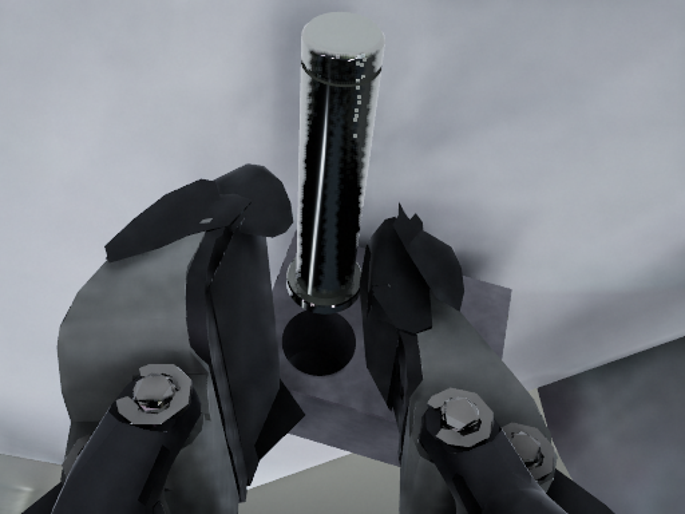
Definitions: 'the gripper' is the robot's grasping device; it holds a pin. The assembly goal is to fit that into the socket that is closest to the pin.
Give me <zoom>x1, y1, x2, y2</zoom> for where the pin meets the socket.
<zoom>130, 10, 550, 430</zoom>
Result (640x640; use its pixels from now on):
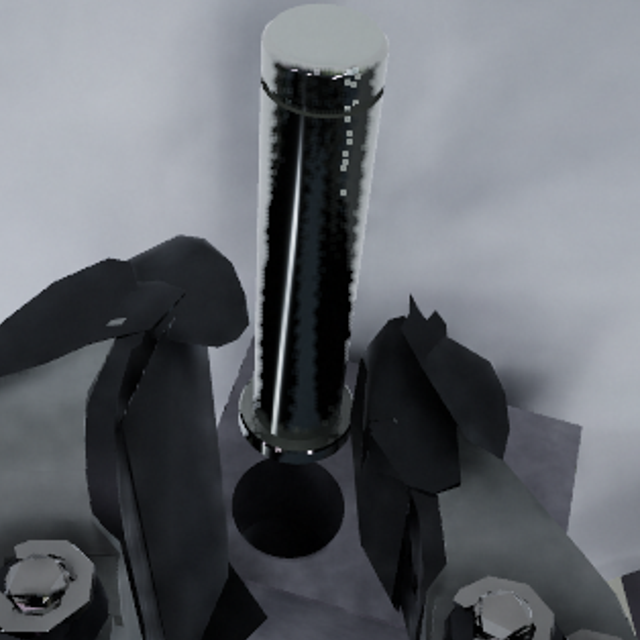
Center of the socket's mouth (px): (288, 505)
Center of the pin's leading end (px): (296, 418)
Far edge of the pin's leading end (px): (302, 375)
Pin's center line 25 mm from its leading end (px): (306, 290)
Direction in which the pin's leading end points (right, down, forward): [-0.07, 0.64, 0.77]
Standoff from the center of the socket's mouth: 27.4 mm
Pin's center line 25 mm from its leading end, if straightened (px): (310, 309)
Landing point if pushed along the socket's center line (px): (285, 504)
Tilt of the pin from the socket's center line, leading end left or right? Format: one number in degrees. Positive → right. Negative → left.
+1.8
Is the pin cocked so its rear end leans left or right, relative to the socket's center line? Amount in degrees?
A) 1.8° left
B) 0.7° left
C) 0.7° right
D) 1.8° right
A
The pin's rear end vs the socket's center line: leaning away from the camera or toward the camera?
Away
